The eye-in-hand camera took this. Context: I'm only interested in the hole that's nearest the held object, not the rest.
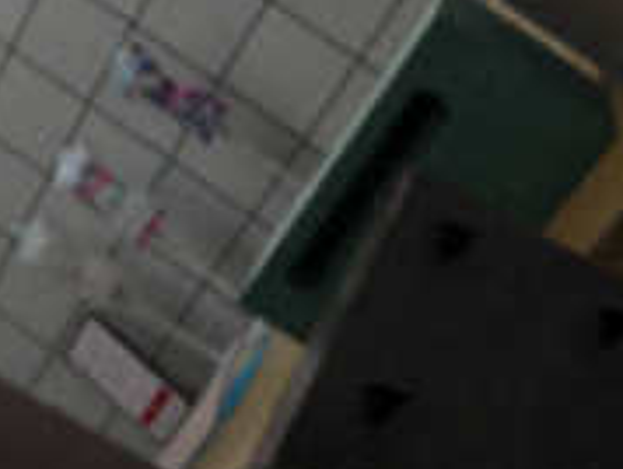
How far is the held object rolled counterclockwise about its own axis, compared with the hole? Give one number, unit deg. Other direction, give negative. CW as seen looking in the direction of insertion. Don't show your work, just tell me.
+6

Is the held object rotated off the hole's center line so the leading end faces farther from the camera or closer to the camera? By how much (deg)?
11° farther

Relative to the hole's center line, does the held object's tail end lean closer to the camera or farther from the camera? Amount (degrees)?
11° closer

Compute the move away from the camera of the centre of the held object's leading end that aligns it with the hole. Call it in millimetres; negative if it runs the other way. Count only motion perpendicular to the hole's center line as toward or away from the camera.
-9.5

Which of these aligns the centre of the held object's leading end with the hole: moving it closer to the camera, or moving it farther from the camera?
closer
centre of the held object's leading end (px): [361, 285]
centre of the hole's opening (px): [364, 197]
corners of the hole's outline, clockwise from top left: [418, 85], [454, 108], [315, 297], [283, 277]
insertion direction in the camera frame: [0.20, -0.32, 0.93]
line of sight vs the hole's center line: 26°
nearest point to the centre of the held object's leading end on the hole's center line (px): [345, 249]
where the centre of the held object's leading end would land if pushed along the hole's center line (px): [379, 231]
